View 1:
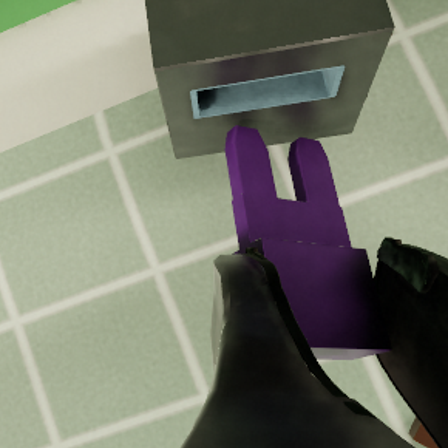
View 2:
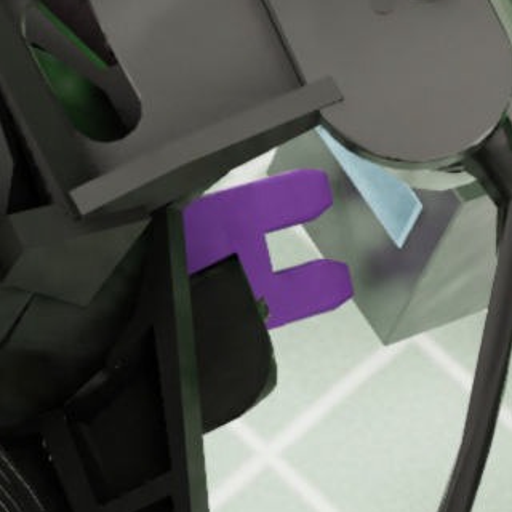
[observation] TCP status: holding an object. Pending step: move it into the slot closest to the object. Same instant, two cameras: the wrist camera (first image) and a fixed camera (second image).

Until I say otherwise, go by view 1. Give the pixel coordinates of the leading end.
[274, 135]

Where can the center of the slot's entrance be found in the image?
[264, 93]

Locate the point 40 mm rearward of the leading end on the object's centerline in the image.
[311, 316]

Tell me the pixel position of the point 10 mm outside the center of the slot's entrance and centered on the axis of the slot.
[274, 138]

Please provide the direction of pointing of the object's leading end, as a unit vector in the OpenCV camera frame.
[-0.04, -0.88, 0.46]

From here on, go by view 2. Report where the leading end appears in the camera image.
[336, 233]

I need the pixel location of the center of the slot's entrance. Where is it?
[367, 165]

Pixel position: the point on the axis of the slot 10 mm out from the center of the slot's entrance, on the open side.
[322, 180]

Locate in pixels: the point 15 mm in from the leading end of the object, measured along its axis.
[270, 252]

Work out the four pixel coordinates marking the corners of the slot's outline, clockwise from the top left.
[337, 88], [418, 202], [397, 242], [318, 129]

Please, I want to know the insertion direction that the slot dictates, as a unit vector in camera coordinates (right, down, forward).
[0.78, -0.28, 0.56]

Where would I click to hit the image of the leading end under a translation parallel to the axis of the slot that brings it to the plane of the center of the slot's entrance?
[345, 230]

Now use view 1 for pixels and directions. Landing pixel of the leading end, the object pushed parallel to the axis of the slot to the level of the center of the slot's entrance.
[272, 126]

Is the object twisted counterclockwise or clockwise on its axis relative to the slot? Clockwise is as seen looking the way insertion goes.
clockwise

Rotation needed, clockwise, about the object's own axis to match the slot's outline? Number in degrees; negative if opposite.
-35

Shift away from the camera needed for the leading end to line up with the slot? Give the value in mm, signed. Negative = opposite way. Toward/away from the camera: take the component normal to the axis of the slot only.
-16.7

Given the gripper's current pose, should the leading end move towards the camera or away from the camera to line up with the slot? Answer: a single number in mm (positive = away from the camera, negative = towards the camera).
-16.7

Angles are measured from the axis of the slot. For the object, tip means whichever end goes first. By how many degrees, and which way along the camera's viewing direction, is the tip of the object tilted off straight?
4° away from the camera

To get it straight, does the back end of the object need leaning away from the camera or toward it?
Away from the camera

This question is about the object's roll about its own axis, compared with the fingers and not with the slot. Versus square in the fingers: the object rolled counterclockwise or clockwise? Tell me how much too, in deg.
clockwise, 21 degrees

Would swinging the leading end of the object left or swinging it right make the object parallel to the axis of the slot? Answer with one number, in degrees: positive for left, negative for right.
0
